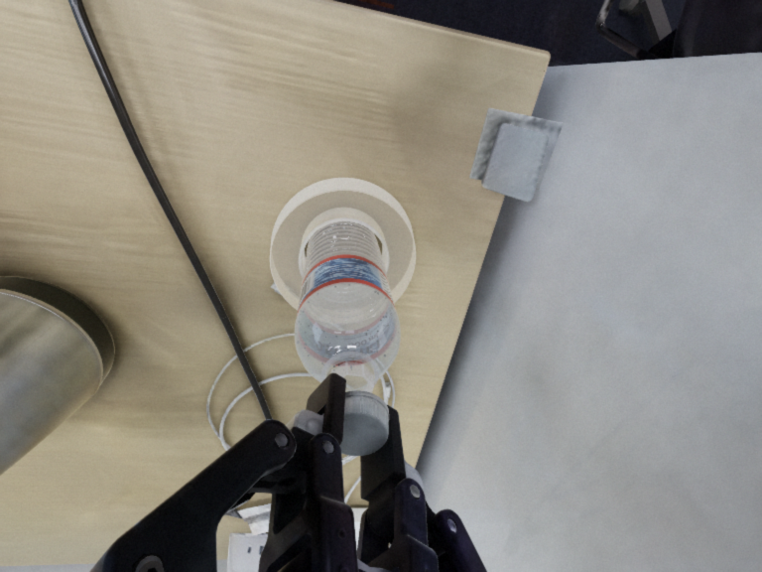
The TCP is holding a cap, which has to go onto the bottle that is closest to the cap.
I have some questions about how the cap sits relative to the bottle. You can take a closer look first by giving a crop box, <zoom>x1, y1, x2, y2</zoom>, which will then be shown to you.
<zoom>300, 340, 440, 480</zoom>
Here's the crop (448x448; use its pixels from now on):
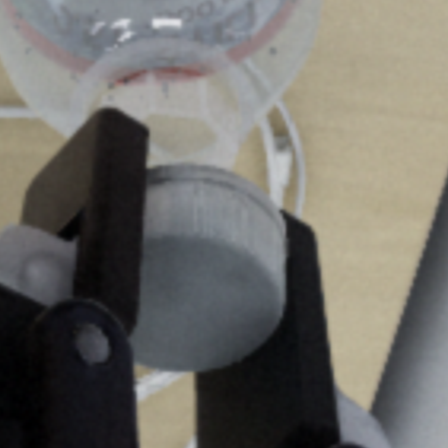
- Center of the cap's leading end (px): (185, 237)
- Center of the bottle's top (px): (165, 162)
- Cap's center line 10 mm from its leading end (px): (183, 294)
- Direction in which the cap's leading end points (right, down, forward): [-0.03, -0.47, 0.88]
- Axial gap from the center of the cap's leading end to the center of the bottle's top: 18.3 mm
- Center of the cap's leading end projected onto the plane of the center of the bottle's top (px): (179, 146)
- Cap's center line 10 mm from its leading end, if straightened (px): (189, 295)
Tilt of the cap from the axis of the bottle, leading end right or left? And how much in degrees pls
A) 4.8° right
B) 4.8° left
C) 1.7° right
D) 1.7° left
A
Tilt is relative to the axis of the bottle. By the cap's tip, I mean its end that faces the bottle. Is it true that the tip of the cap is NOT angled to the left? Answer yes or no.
yes
